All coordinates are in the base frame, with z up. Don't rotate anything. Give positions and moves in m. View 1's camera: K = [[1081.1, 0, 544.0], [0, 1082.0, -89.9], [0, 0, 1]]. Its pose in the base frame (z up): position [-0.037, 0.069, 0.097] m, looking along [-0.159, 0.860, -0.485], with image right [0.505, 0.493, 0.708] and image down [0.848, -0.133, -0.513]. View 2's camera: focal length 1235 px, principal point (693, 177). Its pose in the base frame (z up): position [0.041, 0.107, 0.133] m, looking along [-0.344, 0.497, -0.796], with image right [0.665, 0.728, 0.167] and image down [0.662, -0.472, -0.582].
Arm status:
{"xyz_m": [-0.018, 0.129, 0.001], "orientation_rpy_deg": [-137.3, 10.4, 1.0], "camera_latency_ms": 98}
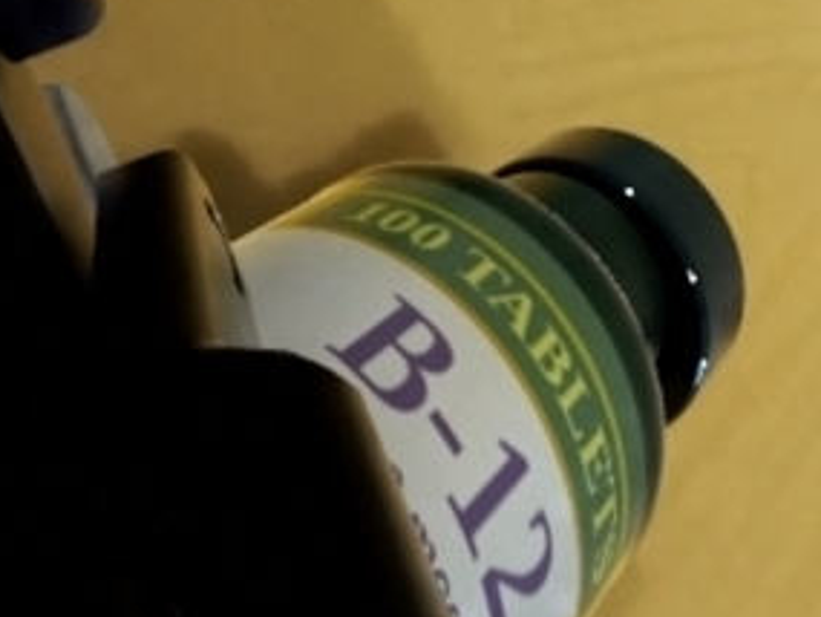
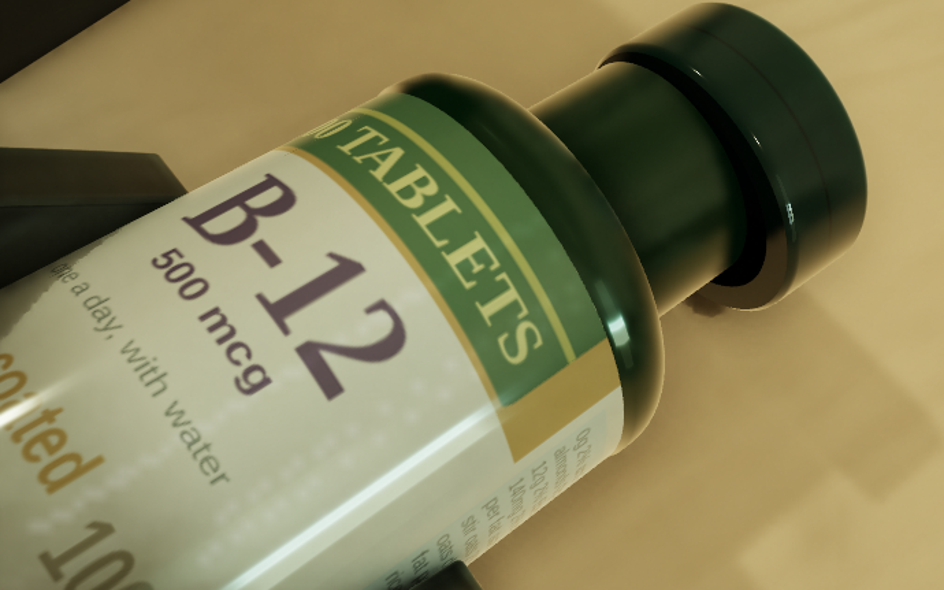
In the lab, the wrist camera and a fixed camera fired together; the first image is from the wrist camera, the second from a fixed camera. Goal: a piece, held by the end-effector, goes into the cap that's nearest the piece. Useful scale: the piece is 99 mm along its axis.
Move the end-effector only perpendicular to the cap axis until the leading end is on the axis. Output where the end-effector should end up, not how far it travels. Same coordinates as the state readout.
[-0.015, 0.129, 0.000]
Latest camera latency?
98 ms
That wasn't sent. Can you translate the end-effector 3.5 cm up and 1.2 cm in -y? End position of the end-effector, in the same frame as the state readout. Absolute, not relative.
[-0.018, 0.117, 0.036]
